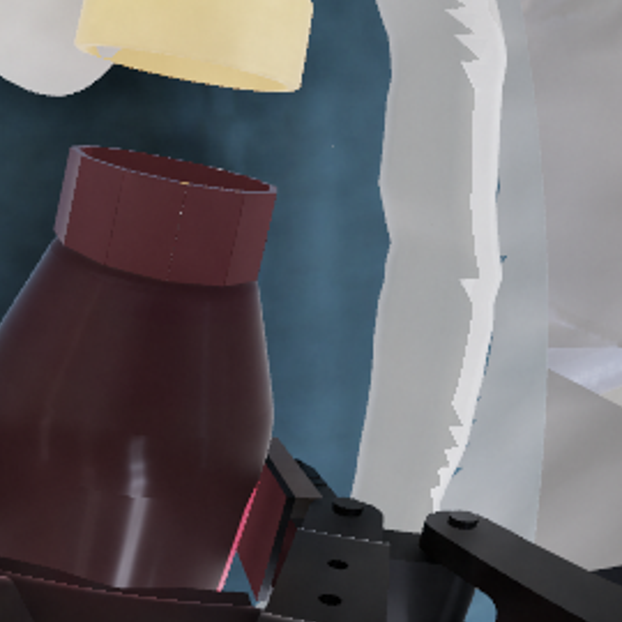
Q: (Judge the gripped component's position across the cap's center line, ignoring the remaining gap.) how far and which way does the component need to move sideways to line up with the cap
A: 1.6 mm left
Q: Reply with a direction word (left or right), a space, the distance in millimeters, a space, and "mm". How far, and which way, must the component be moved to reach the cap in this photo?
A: left 1.6 mm
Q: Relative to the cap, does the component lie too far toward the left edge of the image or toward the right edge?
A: It lies too far toward the right edge.
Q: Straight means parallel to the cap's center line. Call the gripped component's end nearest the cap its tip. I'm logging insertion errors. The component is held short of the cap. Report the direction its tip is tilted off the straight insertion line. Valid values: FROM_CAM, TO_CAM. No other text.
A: TO_CAM
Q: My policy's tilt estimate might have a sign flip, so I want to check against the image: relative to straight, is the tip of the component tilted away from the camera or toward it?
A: The tip is tilted toward the camera.
